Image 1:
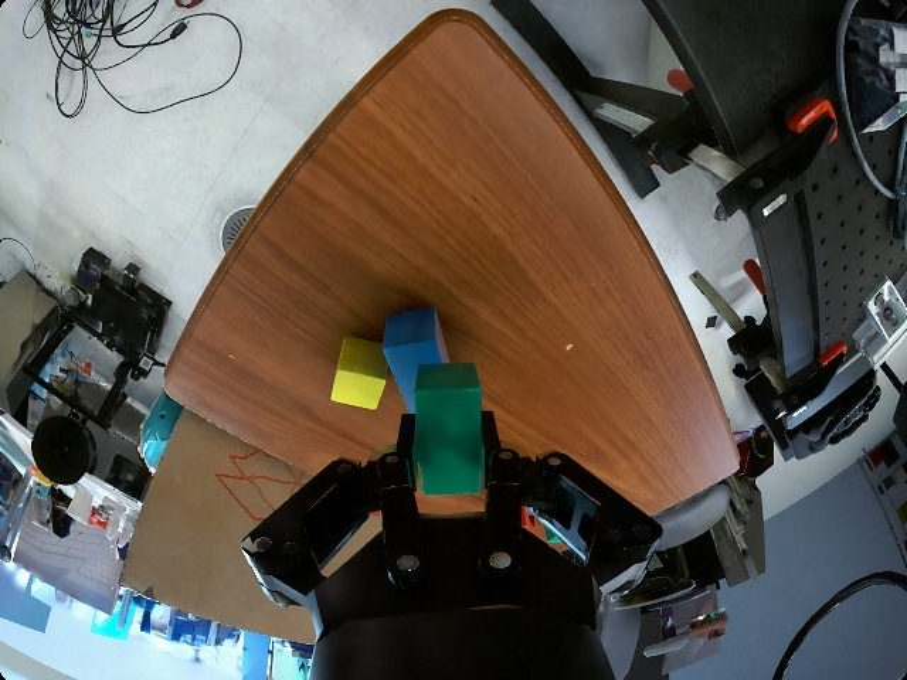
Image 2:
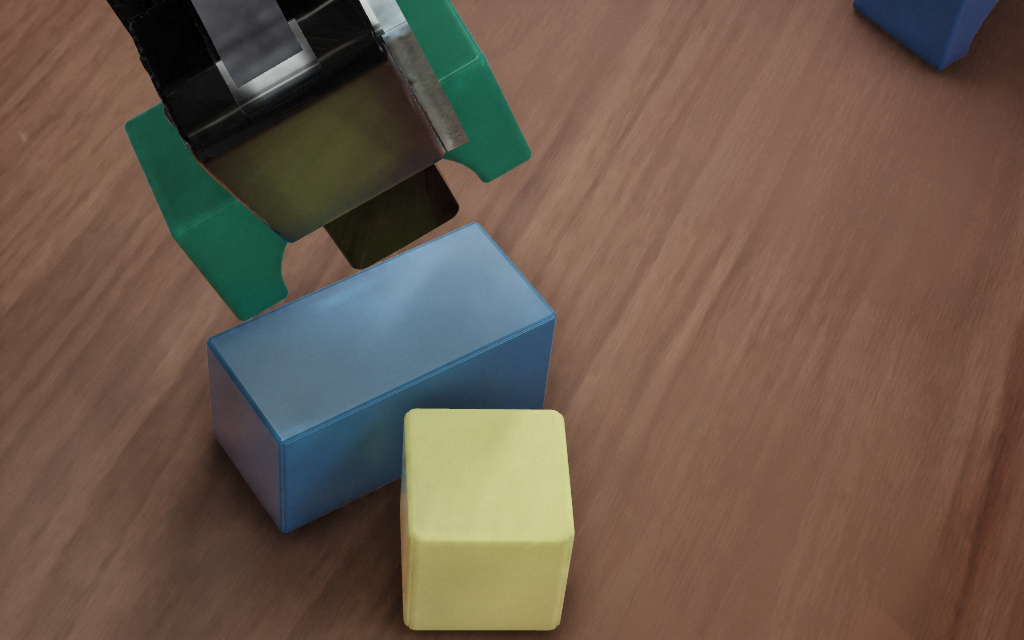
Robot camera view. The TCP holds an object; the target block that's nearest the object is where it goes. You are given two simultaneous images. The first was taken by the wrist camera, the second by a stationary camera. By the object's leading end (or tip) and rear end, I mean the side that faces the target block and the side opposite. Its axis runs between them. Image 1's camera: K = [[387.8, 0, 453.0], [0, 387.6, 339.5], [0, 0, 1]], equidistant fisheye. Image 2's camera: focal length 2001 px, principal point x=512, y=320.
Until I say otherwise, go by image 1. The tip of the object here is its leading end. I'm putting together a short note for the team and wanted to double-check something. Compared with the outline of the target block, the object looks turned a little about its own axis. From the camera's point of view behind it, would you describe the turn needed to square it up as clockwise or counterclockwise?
Counterclockwise
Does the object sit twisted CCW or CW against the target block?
It sits twisted 10° CW.
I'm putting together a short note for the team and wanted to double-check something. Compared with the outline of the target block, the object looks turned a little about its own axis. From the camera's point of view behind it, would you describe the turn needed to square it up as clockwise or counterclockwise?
Counterclockwise
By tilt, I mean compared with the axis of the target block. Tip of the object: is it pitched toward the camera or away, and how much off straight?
Away, 23°
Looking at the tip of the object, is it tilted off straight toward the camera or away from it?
Away
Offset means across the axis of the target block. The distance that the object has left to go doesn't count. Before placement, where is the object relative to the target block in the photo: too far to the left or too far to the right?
It's too far to the right.
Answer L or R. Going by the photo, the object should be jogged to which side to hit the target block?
L
